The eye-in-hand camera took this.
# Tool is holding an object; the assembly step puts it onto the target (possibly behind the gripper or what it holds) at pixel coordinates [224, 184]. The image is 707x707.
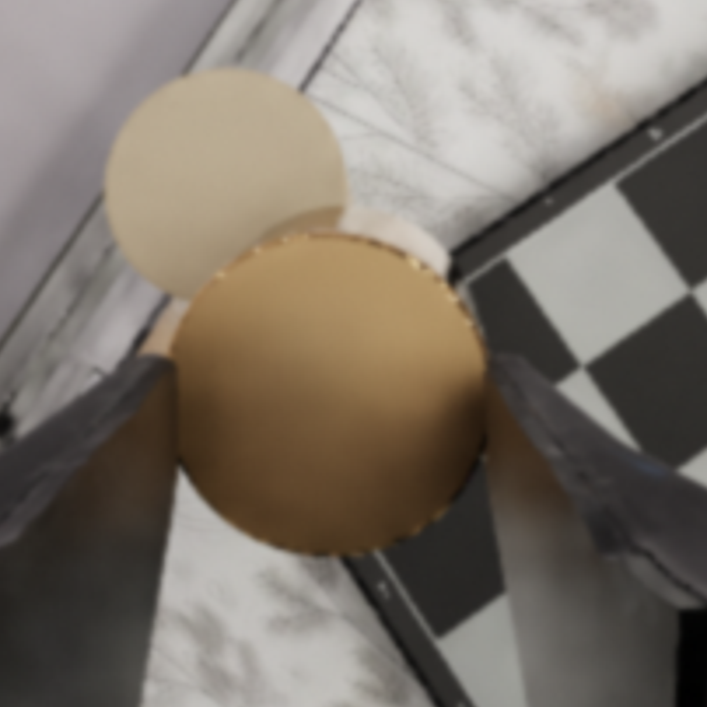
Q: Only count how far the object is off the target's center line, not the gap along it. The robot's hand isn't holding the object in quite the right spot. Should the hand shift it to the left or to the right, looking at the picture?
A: It should shift it to the left.

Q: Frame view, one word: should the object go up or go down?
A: up

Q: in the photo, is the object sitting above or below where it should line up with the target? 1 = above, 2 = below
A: 2

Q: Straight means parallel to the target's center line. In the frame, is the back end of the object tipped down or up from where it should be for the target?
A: down

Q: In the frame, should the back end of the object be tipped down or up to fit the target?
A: up

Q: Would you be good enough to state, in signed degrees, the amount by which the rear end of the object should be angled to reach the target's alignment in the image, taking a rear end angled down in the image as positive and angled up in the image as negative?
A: -14°
